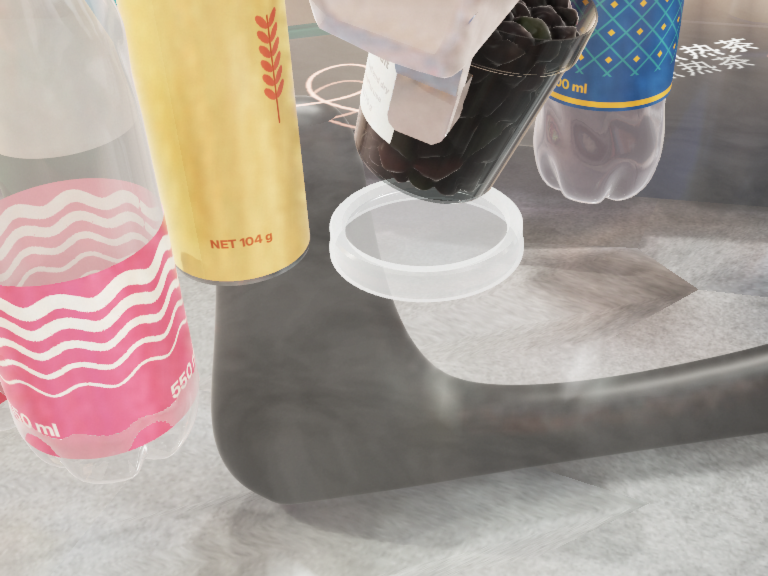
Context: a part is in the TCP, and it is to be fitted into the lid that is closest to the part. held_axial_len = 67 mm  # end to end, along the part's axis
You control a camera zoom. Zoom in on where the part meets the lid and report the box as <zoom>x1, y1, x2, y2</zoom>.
<zoom>230, 40, 550, 360</zoom>
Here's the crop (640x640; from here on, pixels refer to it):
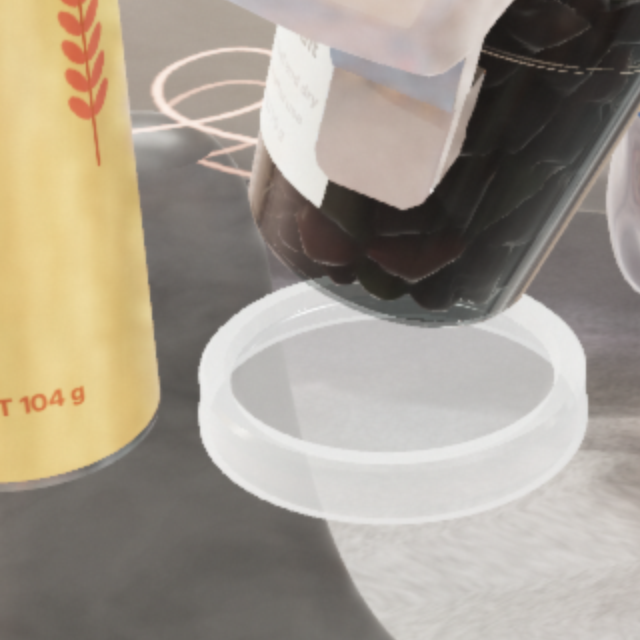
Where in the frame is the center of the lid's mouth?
(391, 358)
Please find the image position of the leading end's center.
(388, 233)
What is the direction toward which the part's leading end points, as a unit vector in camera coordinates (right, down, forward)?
[-0.28, 0.69, 0.67]
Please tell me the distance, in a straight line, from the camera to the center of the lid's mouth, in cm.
32.2 cm
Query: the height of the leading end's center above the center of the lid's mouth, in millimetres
23.3 mm
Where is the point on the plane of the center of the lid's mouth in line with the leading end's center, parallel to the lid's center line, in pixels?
(391, 350)
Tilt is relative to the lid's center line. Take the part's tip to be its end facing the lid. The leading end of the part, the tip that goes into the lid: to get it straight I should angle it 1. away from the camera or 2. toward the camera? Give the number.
2
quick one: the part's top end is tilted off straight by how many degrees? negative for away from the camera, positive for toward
+8°
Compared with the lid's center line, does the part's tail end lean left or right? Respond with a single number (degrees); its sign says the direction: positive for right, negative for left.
19
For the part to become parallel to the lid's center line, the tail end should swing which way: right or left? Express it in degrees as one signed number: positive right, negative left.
-19
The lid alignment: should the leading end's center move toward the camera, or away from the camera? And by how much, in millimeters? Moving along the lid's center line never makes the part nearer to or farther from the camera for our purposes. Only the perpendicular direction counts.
toward, 2.8 mm
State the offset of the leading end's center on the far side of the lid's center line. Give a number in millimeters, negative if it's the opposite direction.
2.8
